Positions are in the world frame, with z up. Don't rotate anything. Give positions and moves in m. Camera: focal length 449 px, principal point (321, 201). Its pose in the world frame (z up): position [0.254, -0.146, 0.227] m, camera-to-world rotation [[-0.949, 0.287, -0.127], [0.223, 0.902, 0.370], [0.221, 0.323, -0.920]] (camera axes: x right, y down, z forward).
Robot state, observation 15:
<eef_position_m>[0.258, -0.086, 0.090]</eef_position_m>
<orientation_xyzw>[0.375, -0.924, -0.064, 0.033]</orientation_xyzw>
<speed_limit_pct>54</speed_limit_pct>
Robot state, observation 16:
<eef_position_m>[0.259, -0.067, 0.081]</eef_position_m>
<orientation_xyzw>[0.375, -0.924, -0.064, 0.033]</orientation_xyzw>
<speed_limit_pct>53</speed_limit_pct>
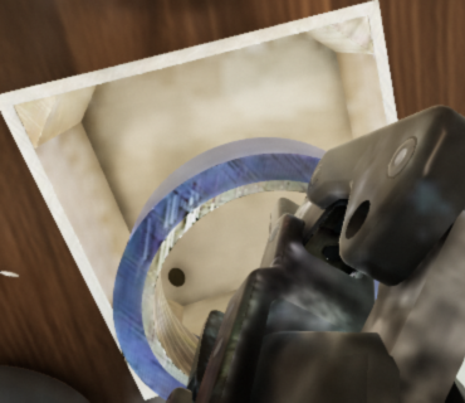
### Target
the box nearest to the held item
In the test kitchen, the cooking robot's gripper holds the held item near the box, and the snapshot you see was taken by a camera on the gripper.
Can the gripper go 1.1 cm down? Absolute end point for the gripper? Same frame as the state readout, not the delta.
[0.259, -0.067, 0.070]

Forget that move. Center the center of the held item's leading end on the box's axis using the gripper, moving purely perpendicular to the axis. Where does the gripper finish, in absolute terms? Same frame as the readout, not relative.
[0.260, -0.082, 0.081]

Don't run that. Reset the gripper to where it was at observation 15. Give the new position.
[0.258, -0.086, 0.090]
